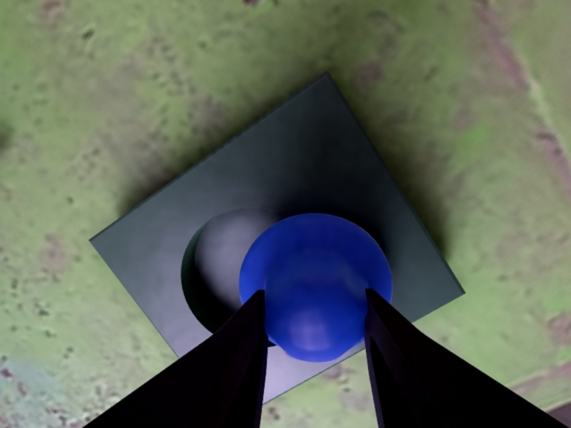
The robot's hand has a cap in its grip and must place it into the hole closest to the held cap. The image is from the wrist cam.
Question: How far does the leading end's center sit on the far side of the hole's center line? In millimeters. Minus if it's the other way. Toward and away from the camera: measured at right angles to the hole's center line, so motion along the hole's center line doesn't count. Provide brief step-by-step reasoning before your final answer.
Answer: Leading end at [314, 285], hole at [253, 280]
Gap along the axis ≈ 8.4 mm
Pushed straight in, it lands at [313, 277]
Its miss has a component of 14.2 px closer to the camera
Scale that way ≈ 2.36 px/mm
Offset = 14.2 / 2.36 = 6.0 mm
Answer: -6.0
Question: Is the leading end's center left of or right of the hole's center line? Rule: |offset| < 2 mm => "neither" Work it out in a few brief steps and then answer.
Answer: Leading end at [314, 285], hole at [253, 280]
Gap along the axis ≈ 8.4 mm
Pushed straight in, it lands at [313, 277]
Its miss has a component of 58.8 px right
Scale that way ≈ 2.5 px/mm
Offset = 58.8 / 2.5 = 23.5 mm
Answer: right
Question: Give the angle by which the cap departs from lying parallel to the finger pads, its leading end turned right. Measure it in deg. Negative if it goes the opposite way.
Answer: +1
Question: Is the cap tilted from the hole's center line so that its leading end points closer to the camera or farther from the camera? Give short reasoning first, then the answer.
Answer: Leading end at [314, 285]
20 mm back along its center line: [314, 314]
If it were straight, that would be at [315, 310]
The difference has a component of 4.6 px farther from the camera
At about 2.95 px/mm, that's 4.6 / 2.95 = 1.6 mm
Its tail end leans asin(1.6 / 20) = 5° that way, so its leading end points closer to the camera
Answer: closer
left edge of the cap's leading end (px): [241, 271]
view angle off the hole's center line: 23 degrees
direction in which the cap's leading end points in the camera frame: [0.08, -0.25, 0.96]
